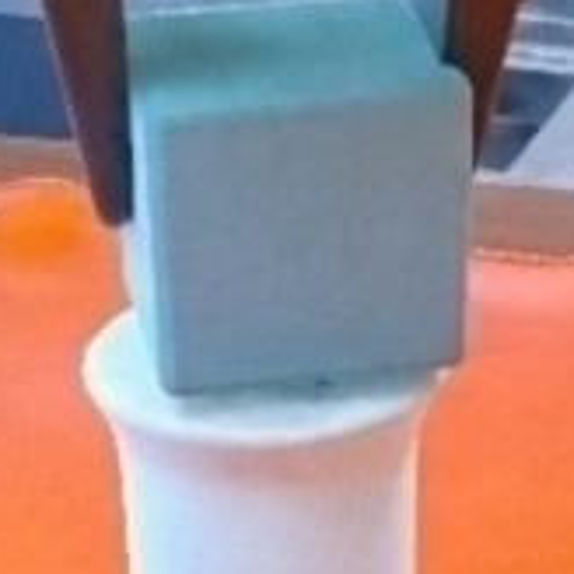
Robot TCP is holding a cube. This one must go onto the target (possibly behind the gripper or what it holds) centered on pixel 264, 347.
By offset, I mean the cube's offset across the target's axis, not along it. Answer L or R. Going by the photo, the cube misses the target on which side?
R
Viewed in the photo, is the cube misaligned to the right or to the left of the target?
Right
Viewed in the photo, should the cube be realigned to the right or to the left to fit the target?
Left
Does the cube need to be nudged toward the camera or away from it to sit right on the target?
Toward it
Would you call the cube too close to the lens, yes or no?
No
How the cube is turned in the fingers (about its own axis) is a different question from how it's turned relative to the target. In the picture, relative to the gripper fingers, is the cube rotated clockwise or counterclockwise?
It's rotated counterclockwise.
